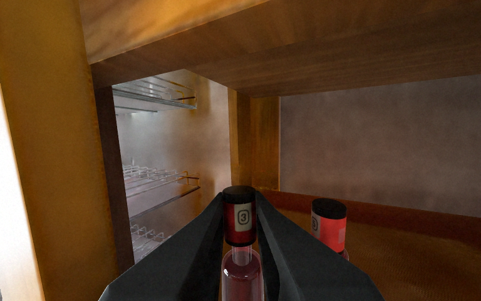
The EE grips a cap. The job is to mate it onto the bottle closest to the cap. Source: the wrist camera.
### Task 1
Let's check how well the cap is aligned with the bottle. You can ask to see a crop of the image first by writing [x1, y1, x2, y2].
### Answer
[180, 170, 280, 270]
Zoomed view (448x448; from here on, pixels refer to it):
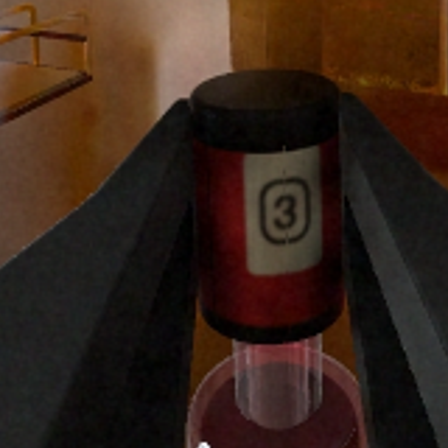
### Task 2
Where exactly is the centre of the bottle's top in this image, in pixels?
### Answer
[276, 323]
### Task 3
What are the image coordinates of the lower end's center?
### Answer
[272, 297]
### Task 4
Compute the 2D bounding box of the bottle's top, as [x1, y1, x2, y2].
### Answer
[233, 294, 321, 354]
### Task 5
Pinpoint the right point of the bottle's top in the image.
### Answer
[321, 321]
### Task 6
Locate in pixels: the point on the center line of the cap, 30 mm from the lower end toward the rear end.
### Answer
[265, 99]
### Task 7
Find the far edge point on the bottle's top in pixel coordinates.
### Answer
[276, 294]
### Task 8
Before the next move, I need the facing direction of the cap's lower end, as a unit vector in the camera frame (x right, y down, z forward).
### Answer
[0.03, 1.00, 0.07]
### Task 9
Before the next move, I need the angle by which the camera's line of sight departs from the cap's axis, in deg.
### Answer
58.7 degrees
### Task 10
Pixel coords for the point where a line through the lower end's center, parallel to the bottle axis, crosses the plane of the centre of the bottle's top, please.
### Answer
[272, 322]
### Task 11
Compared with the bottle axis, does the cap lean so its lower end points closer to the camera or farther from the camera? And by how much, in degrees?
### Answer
closer, 3.6 degrees
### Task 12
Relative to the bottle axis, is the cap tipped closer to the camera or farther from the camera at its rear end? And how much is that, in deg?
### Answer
farther, 3.6 degrees
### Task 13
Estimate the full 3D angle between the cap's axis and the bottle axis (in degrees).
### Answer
3.7 degrees
